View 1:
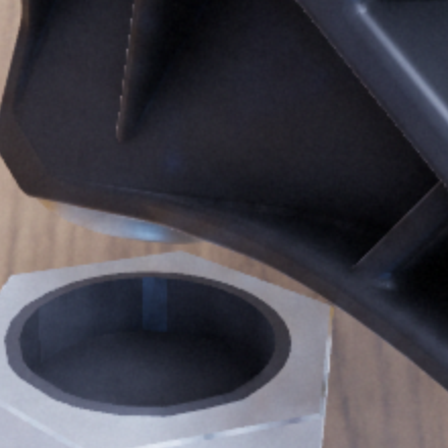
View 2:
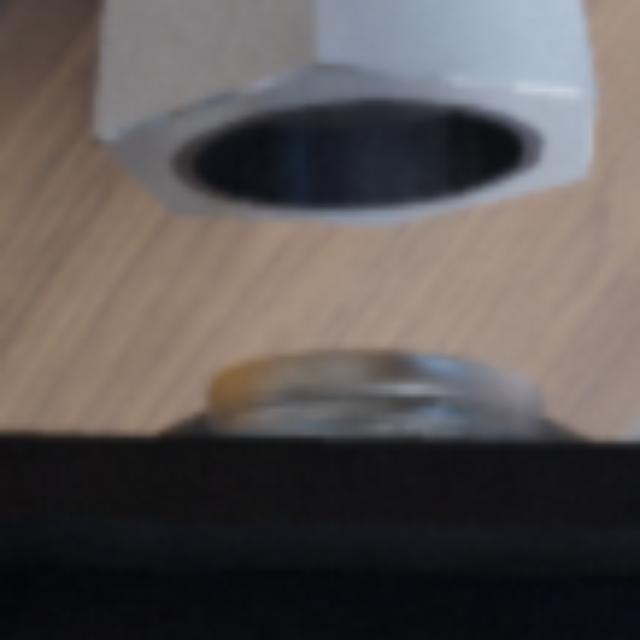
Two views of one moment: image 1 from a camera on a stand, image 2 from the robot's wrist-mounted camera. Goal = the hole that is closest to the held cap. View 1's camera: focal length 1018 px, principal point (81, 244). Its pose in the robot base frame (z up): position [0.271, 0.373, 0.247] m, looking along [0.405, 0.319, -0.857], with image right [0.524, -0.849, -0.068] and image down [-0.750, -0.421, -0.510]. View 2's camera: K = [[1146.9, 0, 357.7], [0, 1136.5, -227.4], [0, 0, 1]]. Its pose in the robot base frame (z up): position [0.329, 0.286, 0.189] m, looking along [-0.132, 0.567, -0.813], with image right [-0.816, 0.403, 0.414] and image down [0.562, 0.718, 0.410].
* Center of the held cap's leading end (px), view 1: (149, 191)
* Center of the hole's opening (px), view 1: (146, 335)
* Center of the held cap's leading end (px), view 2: (377, 390)
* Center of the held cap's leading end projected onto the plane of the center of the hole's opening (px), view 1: (150, 340)
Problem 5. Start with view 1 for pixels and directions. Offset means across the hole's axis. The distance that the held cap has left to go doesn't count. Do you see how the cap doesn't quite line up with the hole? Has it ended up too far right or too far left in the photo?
It's ended up too far right.
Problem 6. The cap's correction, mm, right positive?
-0.7 mm
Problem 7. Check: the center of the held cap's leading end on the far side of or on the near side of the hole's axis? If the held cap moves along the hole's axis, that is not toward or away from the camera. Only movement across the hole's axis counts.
Near side
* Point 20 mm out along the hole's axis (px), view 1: (145, 231)
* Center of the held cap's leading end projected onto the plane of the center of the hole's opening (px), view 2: (365, 158)
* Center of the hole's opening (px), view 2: (359, 162)
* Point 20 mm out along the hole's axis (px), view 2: (367, 322)
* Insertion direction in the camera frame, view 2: [-0.05, -0.81, 0.58]
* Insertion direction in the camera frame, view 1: [0.03, 0.91, 0.42]
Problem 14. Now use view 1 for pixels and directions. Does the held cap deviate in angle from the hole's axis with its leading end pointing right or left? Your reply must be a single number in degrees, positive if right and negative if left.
-6
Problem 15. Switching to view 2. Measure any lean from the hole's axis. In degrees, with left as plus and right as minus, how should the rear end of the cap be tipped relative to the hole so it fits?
-4°
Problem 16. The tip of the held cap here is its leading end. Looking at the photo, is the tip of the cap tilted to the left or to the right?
To the right.
